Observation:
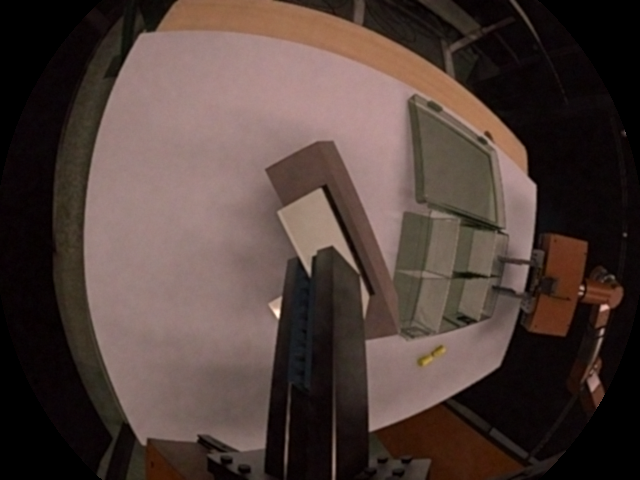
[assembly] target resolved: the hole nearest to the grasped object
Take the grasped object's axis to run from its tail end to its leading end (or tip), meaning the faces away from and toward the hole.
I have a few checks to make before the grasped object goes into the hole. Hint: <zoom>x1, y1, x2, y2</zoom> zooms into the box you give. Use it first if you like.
<zoom>220, 120, 440, 340</zoom>
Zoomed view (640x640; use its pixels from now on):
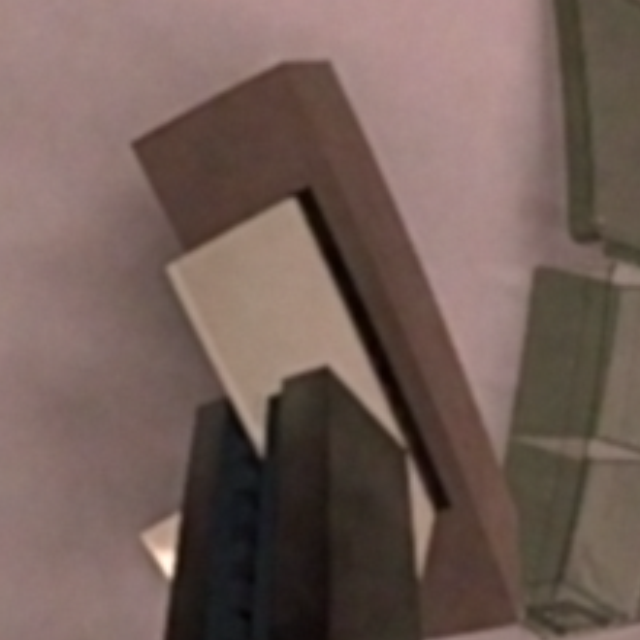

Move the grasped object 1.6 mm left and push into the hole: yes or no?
No. That move goes the wrong way. Tilt the grasped object's tail end 3 degrees right, pivoting on its leading end. Move the grasped object 1.6 mm right. Then push it straight in.

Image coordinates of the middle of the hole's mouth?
(380, 366)

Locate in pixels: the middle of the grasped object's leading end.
(369, 369)

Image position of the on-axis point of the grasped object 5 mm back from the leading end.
(362, 383)

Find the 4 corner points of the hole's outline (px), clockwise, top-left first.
(287, 195), (310, 184), (453, 508), (432, 513)

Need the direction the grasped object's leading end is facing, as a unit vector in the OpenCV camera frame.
[0.30, -0.40, 0.87]

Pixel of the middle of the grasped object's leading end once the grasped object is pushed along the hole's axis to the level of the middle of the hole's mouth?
(371, 360)

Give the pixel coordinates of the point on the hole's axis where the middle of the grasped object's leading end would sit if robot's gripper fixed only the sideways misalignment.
(377, 375)

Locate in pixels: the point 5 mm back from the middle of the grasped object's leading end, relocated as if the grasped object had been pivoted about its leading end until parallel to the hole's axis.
(364, 384)
